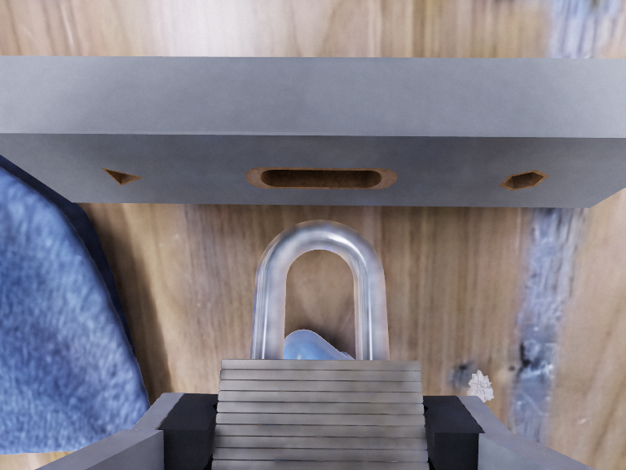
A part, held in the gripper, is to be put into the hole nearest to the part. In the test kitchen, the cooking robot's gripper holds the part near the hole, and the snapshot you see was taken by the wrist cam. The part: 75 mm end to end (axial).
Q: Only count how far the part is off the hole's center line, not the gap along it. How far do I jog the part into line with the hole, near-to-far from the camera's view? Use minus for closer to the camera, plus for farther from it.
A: +2.9 mm
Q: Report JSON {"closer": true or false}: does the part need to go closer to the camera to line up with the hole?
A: {"closer": false}
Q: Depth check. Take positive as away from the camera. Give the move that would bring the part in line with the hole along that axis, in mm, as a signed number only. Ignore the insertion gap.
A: +2.9
